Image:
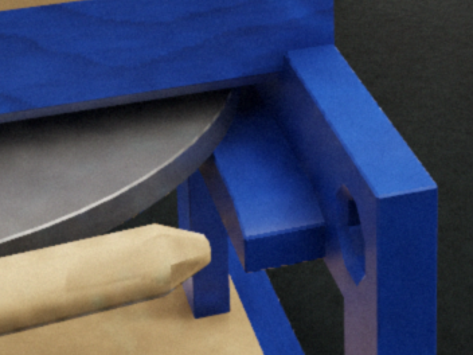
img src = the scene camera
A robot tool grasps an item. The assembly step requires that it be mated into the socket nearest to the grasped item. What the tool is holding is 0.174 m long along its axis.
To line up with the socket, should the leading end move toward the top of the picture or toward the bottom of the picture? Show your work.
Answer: Leading end at (207, 249), socket at (350, 234)
Gap along the axis ≈ 19.0 mm
Pushed straight in, it lands at (356, 219)
Its miss has a component of 12.9 px toward the top of the picture
Scale that way ≈ 8.18 px/mm
Offset = 12.9 / 8.18 = 1.6 mm
Answer: Down

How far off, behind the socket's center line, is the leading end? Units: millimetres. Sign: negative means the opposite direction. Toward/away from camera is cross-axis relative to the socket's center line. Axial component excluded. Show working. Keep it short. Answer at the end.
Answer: Leading end at (207, 249), socket at (350, 234)
Gap along the axis ≈ 19.0 mm
Pushed straight in, it lands at (356, 219)
Its miss has a component of 8.0 px toward the viewer
Scale that way ≈ 2.01 px/mm
Offset = 8.0 / 2.01 = 4.0 mm
Answer: -4.0

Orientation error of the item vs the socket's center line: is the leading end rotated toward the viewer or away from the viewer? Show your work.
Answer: If it were straight, the item would be seen about 81° from end-on
It's seen about 73° from end-on
Its back end leans 81 - 73 = 8° toward the viewer, so its leading end points away from the viewer
Answer: Away

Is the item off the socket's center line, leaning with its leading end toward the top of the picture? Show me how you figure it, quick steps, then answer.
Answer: Leading end at (207, 249)
20 mm back along its center line: (43, 287)
If it were straight, that would be at (39, 282)
The difference has a component of 5.6 px toward the bottom of the picture
At about 8.9 px/mm, that's 5.6 / 8.9 = 0.6 mm
Its back end leans asin(0.6 / 20) = 2° that way, so its leading end points toward the top of the picture
Answer: Yes

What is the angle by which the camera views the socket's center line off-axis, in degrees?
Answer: 76°

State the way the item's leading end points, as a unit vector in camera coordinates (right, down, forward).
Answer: [0.89, -0.10, 0.44]
